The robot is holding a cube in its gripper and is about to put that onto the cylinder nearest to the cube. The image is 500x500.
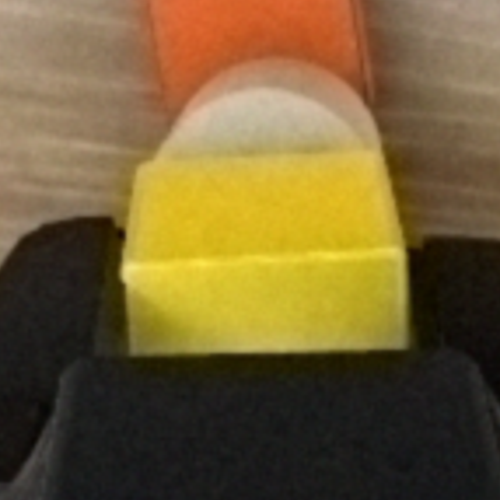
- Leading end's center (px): [265, 265]
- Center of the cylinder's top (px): [263, 207]
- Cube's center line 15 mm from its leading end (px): [267, 321]
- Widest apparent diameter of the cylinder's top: 241 px
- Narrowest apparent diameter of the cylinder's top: 233 px
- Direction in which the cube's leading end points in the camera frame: [-0.01, -0.35, 0.94]
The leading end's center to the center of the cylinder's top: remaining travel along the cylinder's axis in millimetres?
Hard to tell from nearly end-on: about 0 to 7 mm. A side view would settle it.
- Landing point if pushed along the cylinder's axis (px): [268, 257]
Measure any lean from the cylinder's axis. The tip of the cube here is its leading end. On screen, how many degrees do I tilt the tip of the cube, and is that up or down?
10°, down
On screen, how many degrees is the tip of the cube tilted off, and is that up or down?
10°, up
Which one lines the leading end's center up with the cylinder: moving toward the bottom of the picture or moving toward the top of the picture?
Up
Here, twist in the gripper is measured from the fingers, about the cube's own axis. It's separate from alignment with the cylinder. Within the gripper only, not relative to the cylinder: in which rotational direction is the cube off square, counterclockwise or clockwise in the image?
Counterclockwise
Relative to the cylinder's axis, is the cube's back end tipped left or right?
Right
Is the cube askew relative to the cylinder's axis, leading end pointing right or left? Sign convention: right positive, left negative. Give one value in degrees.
-4
